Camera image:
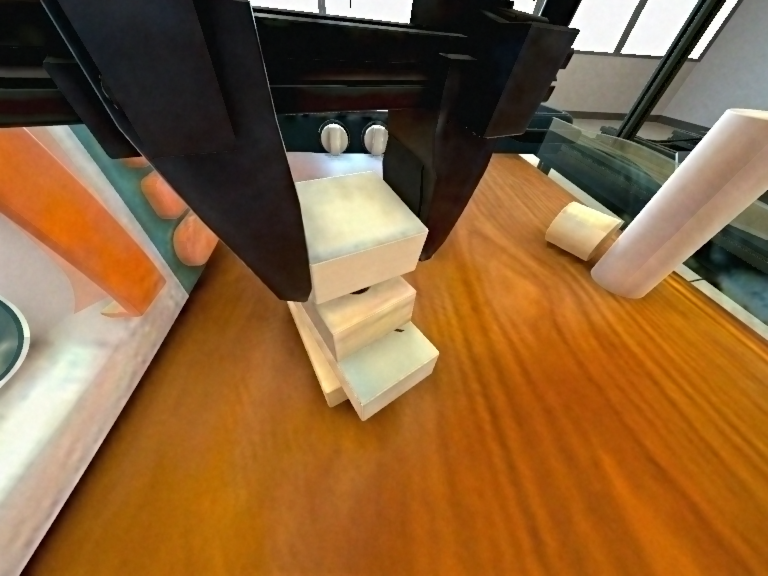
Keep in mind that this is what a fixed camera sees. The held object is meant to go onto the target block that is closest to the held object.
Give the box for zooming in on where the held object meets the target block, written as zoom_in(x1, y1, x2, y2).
zoom_in(210, 180, 480, 450)
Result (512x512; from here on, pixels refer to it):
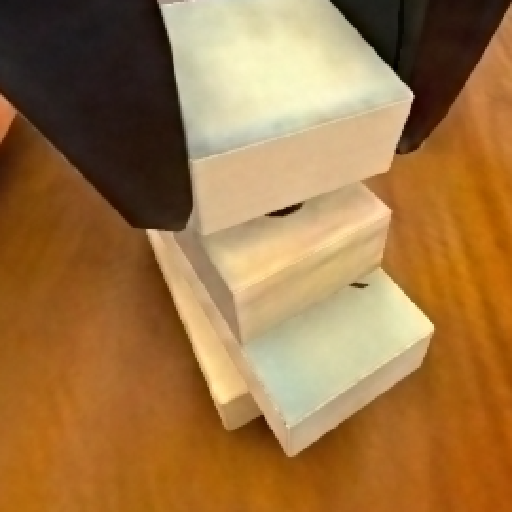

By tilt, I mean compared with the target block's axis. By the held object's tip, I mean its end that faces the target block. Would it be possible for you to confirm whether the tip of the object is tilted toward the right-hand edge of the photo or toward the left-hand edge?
It is tilted toward the left-hand edge.

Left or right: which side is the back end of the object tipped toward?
Right

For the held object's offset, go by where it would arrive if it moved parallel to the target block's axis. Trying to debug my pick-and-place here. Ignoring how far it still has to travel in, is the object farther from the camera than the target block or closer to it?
Farther

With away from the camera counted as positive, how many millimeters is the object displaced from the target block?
2.4 mm

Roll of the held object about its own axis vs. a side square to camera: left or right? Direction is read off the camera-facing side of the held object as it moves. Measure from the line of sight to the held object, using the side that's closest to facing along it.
right

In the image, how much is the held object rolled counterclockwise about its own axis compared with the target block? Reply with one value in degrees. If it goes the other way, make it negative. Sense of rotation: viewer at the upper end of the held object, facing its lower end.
-6

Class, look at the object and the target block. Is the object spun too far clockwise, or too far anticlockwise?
clockwise

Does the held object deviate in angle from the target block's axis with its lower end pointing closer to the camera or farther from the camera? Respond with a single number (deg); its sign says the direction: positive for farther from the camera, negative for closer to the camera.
8
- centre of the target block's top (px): (272, 194)
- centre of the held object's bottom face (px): (261, 134)
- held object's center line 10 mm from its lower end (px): (263, 84)
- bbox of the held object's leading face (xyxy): [136, 60, 389, 239]
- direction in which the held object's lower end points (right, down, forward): [-0.14, 0.59, 0.79]
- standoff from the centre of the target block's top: 11.0 mm
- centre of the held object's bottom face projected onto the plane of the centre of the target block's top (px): (264, 185)
